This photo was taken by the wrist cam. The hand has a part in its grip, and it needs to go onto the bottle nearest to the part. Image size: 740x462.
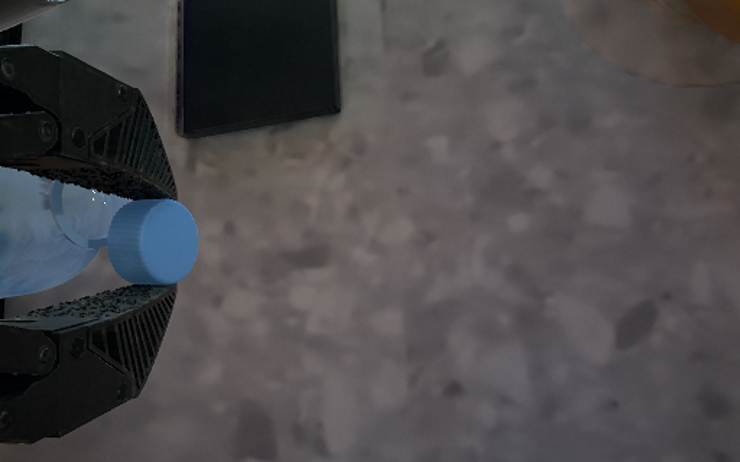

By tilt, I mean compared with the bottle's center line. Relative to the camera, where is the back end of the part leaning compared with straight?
Toward the camera
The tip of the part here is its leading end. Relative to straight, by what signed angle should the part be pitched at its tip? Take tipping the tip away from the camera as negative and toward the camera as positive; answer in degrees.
+5.2°
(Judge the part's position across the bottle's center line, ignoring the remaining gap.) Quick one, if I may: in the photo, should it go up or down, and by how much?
Up, 16 mm
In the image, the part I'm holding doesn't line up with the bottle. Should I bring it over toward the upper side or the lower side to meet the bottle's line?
upper
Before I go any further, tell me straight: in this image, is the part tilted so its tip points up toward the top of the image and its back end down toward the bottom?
Yes
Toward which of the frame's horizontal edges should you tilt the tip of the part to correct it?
Toward the bottom edge
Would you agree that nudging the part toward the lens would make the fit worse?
No
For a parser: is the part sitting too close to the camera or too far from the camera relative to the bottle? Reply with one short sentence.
It is too far from the camera.
